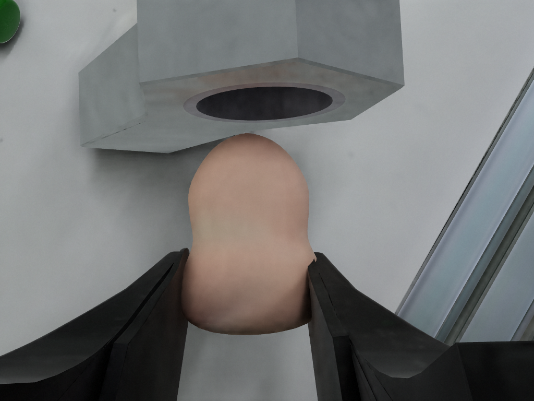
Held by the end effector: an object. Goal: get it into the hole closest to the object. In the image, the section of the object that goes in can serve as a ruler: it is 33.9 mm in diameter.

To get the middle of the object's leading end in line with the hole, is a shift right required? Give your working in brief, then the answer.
Leading end at [246, 133], hole at [264, 105]
Gap along the axis ≈ 6.1 mm
Pushed straight in, it lands at [245, 112]
Its miss has a component of 19.5 px left
Scale that way ≈ 3.56 px/mm
Offset = 19.5 / 3.56 = 5.5 mm
Answer: yes
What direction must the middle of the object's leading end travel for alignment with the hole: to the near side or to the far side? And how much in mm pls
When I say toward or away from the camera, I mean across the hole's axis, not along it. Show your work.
Leading end at [246, 133], hole at [264, 105]
Gap along the axis ≈ 6.1 mm
Pushed straight in, it lands at [245, 112]
Its miss has a component of 5.5 px to the far side
Scale that way ≈ 0.84 px/mm
Offset = 5.5 / 0.84 = 6.5 mm
Answer: near side, 6.5 mm
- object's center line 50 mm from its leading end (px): [254, 309]
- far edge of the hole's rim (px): [263, 120]
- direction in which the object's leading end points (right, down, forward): [-0.05, -1.00, 0.06]
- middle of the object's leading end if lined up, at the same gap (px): [265, 127]
